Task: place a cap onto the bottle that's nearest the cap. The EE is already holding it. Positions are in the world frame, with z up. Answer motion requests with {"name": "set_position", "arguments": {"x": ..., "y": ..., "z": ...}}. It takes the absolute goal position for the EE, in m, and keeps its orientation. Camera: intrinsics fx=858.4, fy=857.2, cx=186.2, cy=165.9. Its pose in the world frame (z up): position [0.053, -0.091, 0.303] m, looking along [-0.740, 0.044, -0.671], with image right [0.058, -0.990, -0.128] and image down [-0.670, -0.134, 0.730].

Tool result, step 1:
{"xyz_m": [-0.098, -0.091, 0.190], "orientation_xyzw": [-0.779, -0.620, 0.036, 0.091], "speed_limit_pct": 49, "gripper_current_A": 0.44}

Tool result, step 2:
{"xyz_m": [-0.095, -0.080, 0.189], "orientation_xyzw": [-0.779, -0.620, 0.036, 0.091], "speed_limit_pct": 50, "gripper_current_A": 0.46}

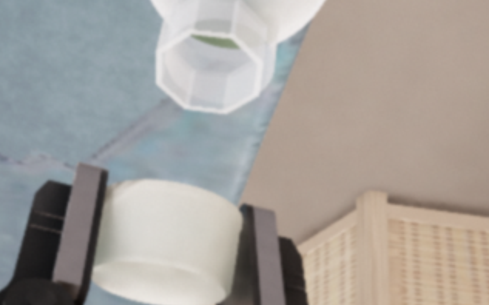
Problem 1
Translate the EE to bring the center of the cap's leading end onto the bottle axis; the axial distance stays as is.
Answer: {"name": "set_position", "arguments": {"x": -0.082, "y": -0.084, "z": 0.189}}
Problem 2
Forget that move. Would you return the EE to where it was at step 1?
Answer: {"name": "set_position", "arguments": {"x": -0.098, "y": -0.091, "z": 0.190}}
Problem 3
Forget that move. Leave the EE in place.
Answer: {"name": "set_position", "arguments": {"x": -0.095, "y": -0.080, "z": 0.189}}
